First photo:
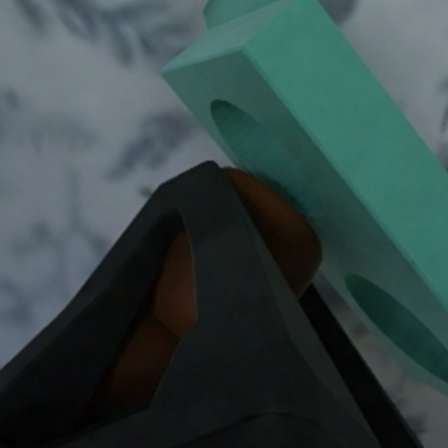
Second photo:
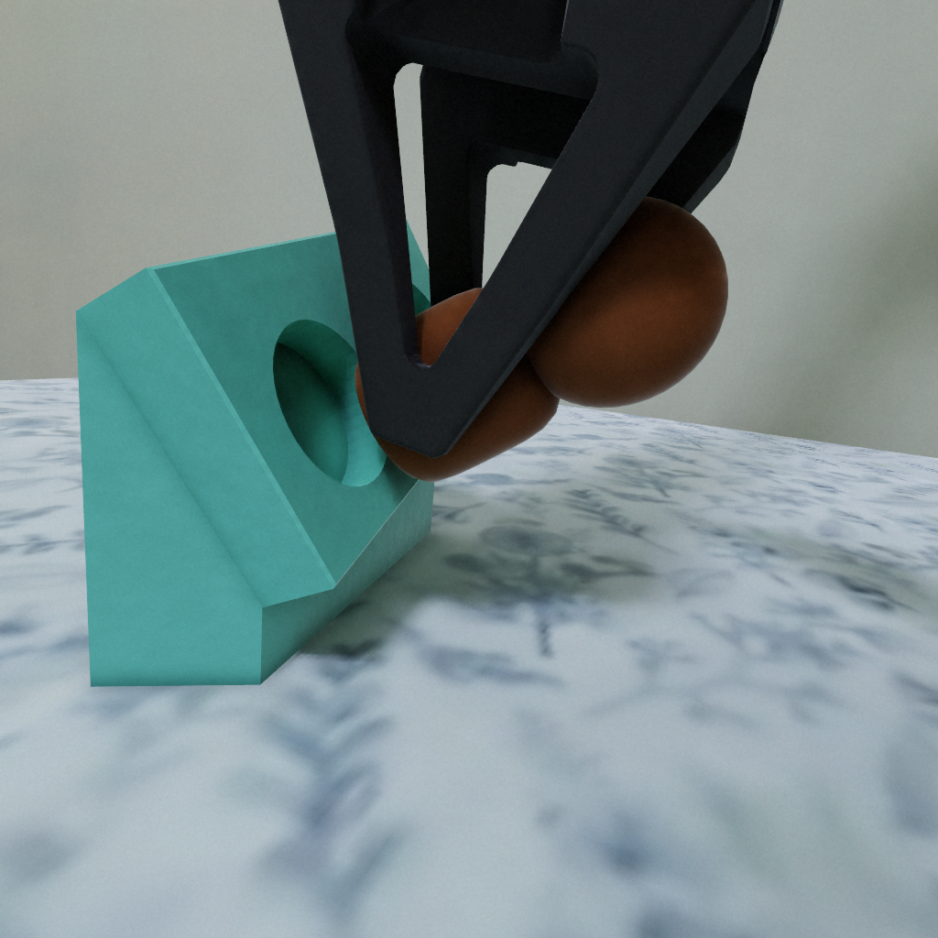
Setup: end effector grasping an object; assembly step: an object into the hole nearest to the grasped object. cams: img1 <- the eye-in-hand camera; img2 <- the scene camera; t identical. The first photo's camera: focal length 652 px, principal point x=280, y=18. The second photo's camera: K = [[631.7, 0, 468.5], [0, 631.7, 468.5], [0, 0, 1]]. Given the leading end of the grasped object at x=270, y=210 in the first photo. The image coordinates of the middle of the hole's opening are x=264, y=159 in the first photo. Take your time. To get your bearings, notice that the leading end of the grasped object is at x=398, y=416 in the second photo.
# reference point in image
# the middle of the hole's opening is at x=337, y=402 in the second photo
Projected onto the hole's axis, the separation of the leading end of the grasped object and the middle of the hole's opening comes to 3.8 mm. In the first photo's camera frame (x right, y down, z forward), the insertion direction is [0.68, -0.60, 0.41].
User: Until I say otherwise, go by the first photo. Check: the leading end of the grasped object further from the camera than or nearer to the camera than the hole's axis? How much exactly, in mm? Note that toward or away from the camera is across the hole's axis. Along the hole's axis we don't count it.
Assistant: further, 13 mm
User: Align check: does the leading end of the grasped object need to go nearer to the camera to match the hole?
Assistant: yes
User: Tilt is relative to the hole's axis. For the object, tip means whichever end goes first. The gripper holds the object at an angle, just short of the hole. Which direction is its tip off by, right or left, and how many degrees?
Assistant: Left, 5 degrees
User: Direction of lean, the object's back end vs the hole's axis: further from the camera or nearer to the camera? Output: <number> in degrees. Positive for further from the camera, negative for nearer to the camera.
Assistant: -3
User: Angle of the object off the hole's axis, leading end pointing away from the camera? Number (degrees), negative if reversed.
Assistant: 3
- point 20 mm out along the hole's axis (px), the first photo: x=194, y=229
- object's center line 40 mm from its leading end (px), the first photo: x=143, y=372
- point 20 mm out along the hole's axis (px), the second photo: x=426, y=365
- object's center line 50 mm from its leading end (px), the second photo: x=626, y=300
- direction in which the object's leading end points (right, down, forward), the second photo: [-0.85, 0.38, 0.36]
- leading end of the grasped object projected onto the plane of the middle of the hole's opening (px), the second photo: x=383, y=422
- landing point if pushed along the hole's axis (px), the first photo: x=281, y=198
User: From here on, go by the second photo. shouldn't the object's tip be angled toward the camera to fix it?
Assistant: no
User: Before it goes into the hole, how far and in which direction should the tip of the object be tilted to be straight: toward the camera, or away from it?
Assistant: 3° away from the camera
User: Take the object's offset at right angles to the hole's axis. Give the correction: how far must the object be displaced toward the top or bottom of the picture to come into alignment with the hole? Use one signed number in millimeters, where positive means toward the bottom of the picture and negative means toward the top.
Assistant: -7 mm
